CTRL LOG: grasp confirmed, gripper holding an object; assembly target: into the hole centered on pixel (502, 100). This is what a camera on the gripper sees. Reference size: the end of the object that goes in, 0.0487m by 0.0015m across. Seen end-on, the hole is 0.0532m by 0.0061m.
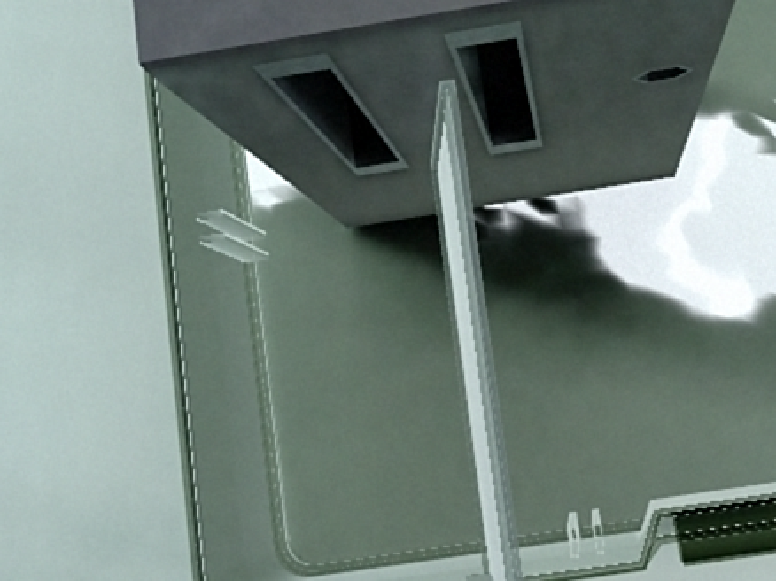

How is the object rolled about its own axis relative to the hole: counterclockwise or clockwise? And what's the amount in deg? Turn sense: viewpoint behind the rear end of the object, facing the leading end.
Clockwise, 7.3°
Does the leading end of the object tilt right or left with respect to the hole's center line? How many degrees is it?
Right, 0.8°
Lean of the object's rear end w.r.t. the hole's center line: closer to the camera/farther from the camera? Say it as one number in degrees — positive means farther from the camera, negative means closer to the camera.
0.7
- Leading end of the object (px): (440, 127)
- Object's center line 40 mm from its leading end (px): (487, 479)
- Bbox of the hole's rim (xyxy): [455, 37, 536, 146]
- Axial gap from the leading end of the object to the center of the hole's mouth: 2.0 mm
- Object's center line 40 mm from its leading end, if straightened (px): (492, 479)
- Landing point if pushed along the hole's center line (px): (438, 110)
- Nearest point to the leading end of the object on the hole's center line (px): (504, 117)
